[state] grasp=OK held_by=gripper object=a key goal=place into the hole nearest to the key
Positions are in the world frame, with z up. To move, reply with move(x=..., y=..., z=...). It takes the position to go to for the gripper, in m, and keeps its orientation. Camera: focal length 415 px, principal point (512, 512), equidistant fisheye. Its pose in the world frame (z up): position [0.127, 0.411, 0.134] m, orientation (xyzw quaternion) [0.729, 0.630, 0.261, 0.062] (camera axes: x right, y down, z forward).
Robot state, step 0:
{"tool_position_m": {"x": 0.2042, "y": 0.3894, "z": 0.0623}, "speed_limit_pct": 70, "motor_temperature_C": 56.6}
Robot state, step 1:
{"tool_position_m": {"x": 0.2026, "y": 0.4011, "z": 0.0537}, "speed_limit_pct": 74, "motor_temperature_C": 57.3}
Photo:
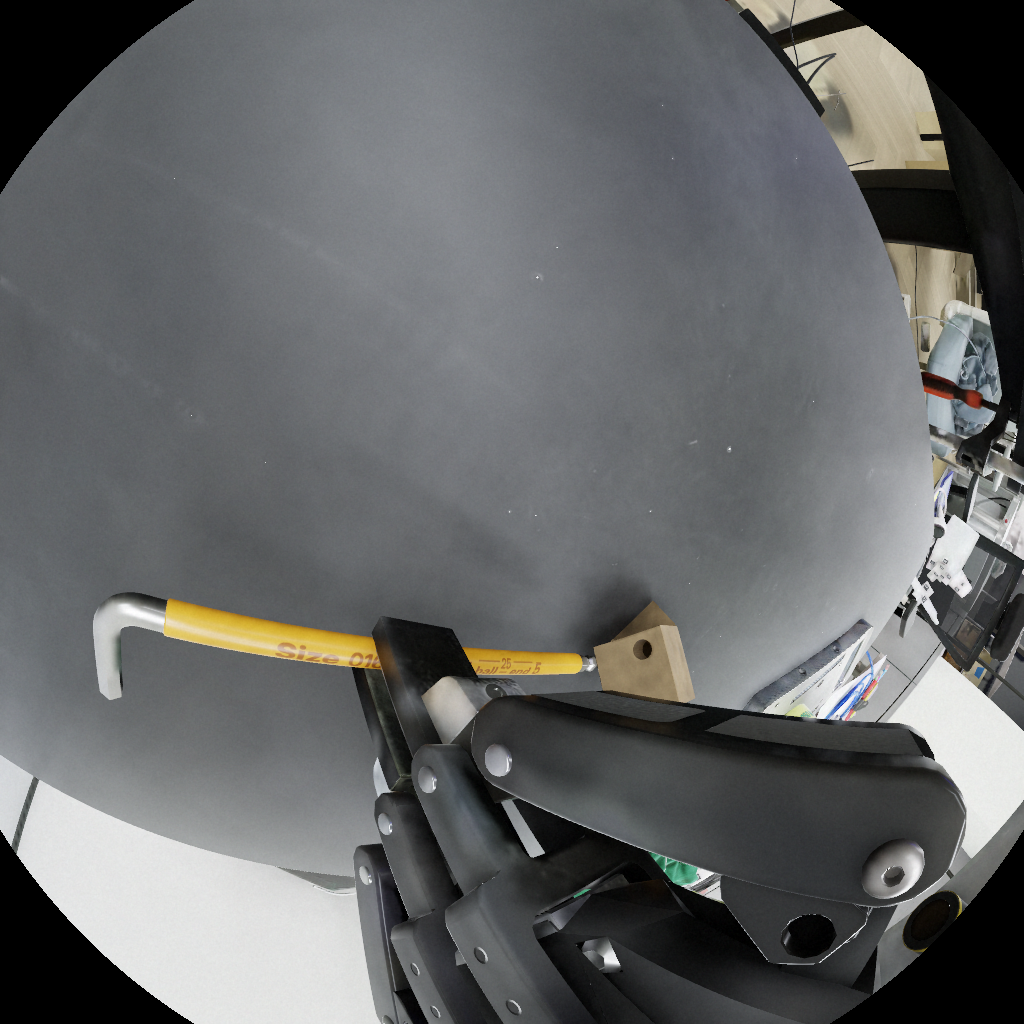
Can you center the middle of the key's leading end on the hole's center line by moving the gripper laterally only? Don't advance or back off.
move(x=0.1959, y=0.4077, z=0.0564)
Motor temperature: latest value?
57.3 C
